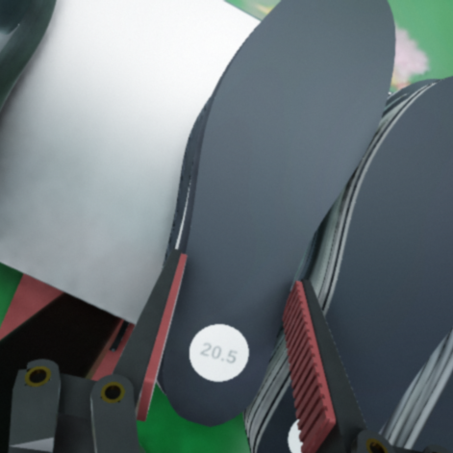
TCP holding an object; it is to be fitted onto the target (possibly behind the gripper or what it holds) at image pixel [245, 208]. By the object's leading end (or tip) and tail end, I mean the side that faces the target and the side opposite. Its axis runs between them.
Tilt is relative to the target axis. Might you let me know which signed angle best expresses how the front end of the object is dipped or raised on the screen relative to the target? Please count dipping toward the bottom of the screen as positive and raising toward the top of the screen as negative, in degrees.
+2°
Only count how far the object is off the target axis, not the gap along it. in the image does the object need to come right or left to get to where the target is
left
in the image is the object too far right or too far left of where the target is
too far right
